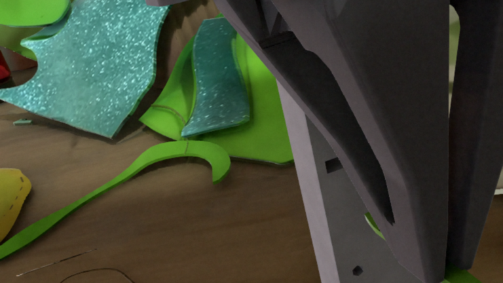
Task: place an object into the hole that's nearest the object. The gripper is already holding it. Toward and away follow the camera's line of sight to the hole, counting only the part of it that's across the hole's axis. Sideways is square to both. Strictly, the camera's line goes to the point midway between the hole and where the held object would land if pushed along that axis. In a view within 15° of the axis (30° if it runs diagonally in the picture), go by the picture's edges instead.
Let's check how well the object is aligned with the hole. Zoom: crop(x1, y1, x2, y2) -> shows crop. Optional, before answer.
crop(280, 110, 400, 230)
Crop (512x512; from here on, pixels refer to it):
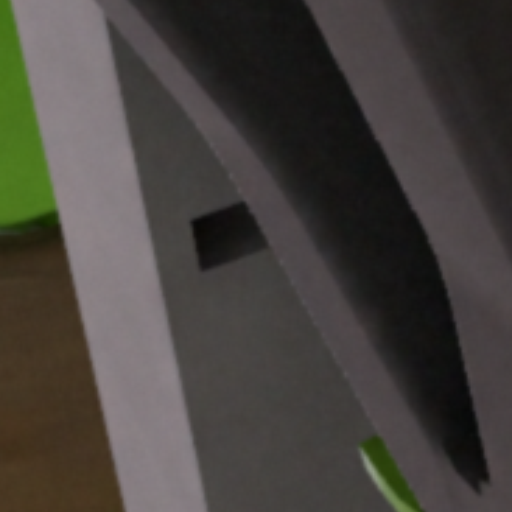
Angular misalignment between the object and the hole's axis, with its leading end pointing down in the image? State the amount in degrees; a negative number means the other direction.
7
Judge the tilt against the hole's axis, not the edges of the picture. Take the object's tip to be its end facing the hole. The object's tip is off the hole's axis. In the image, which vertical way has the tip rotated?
Down
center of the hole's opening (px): (245, 228)
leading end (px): (375, 449)
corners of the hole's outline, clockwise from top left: (190, 220), (289, 184), (299, 236), (200, 272)
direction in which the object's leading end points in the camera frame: [-0.36, -0.24, 0.90]
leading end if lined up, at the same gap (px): (394, 369)
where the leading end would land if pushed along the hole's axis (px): (229, 302)
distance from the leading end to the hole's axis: 5.6 mm
